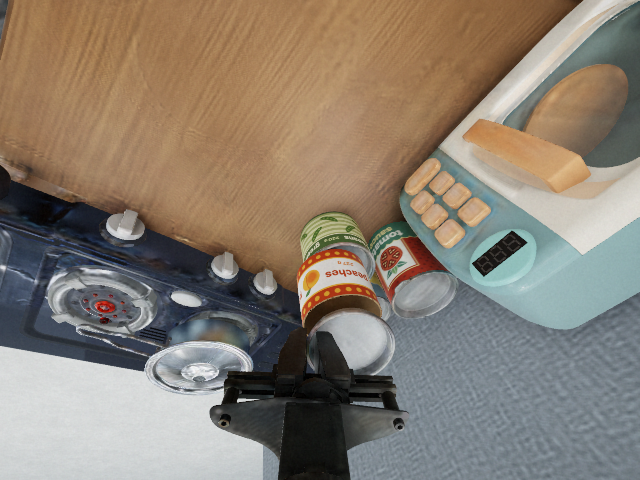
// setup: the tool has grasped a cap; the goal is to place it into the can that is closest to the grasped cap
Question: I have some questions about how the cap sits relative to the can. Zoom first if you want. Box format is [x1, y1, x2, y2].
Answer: [250, 240, 410, 400]
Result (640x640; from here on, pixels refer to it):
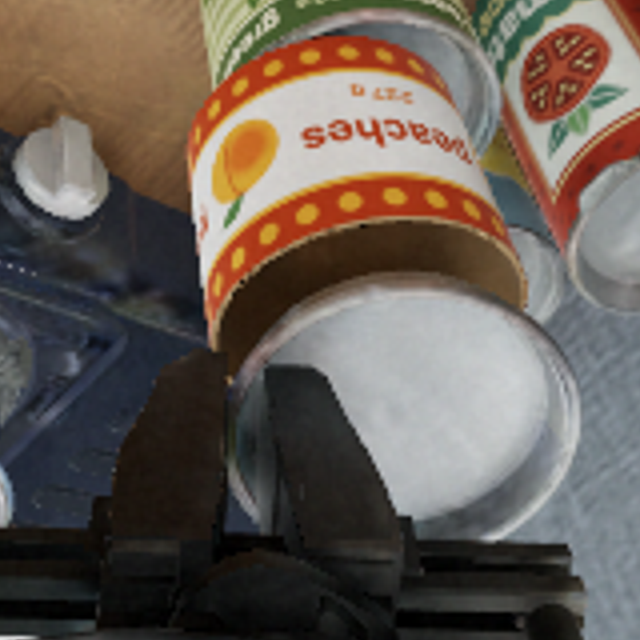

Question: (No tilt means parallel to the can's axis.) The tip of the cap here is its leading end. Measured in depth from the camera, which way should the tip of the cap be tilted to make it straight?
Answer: Toward the camera

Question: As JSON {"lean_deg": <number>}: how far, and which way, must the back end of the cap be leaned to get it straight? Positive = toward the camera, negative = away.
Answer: {"lean_deg": -16}

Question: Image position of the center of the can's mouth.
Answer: (371, 323)

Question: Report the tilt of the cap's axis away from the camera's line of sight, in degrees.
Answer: 43 degrees

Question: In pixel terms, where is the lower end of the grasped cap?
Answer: (394, 401)

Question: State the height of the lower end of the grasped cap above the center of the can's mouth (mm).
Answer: 17.5 mm

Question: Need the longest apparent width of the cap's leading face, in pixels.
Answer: 316 px

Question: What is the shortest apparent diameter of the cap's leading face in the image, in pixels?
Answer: 246 px

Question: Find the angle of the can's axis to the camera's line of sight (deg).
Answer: 55 degrees

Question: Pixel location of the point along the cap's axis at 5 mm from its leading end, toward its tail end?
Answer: (399, 420)

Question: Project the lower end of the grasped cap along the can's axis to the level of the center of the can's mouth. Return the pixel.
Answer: (374, 324)
